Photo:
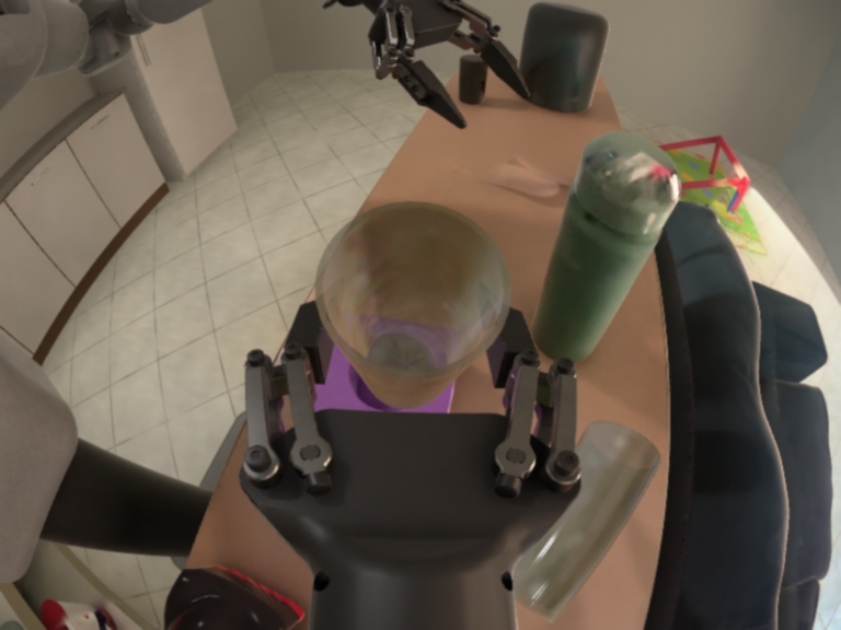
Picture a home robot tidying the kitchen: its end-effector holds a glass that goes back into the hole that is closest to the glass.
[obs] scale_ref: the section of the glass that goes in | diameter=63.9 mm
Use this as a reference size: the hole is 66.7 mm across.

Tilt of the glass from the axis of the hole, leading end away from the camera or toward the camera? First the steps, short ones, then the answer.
If it were straight, the glass would be seen about 26° from end-on
It's seen about 13° from end-on
Its back end leans 26 - 13 = 13° toward the camera, so its leading end points away from the camera
Answer: Away
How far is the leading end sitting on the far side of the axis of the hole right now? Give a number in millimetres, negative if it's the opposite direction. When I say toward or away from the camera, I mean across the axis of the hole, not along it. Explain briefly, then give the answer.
Leading end at [406, 365], hole at [391, 370]
Gap along the axis ≈ 20.3 mm
Pushed straight in, it lands at [408, 377]
Its miss has a component of 10.4 px toward the camera
Scale that way ≈ 1.19 px/mm
Offset = 10.4 / 1.19 = 8.7 mm
Answer: -8.7
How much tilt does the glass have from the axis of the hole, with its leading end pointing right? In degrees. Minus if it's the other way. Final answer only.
-2
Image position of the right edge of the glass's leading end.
[449, 358]
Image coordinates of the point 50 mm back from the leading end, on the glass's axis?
[408, 346]
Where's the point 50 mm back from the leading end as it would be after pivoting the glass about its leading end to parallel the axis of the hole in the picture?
[401, 328]
